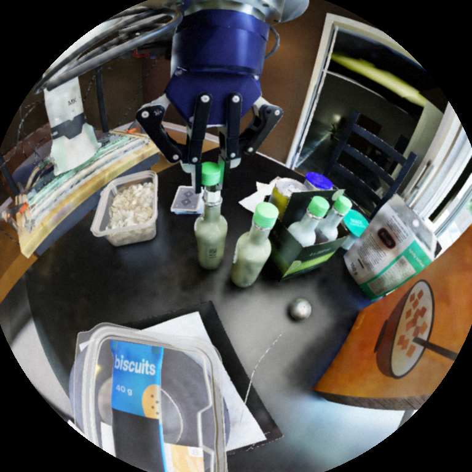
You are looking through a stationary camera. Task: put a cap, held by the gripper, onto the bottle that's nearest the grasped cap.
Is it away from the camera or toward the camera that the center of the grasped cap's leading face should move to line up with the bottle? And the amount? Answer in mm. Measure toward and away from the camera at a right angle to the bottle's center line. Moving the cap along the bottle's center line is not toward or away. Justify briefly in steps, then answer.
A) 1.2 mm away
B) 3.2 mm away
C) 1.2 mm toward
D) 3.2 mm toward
Bottom at [208, 179], bottle at [212, 187]
Gap along the axis ≈ 9.4 mm
Pushed straight on, it lands at [208, 186]
Its miss has a component of 1.6 px away from the camera
Scale that way ≈ 0.5 px/mm
Offset = 1.6 / 0.5 = 3.2 mm
Answer: D
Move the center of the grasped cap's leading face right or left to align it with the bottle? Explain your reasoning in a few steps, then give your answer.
Bottom at [208, 179], bottle at [212, 187]
Gap along the axis ≈ 9.4 mm
Pushed straight on, it lands at [208, 186]
Its miss has a component of 4.3 px left
Scale that way ≈ 0.85 px/mm
Offset = 4.3 / 0.85 = 5.1 mm
Answer: right
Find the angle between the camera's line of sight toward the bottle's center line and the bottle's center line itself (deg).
54 degrees
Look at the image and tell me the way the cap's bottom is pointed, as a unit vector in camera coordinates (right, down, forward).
[-0.16, 0.54, 0.82]
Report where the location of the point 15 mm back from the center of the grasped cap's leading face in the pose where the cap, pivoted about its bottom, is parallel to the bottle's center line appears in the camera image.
[209, 168]
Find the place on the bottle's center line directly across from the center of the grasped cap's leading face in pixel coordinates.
[212, 181]
